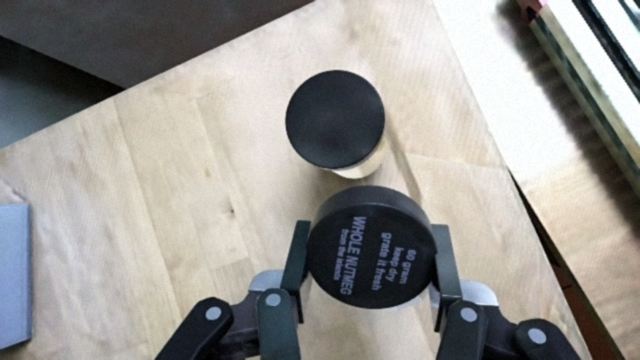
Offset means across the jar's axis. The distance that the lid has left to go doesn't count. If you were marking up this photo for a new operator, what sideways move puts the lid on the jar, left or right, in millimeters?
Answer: Right, 7.2 mm

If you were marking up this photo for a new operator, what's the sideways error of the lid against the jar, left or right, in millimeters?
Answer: Left, 7.2 mm

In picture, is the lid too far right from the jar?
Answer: No

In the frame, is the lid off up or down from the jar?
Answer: up

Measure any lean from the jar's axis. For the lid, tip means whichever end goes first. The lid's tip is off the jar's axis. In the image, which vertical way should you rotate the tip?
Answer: Down
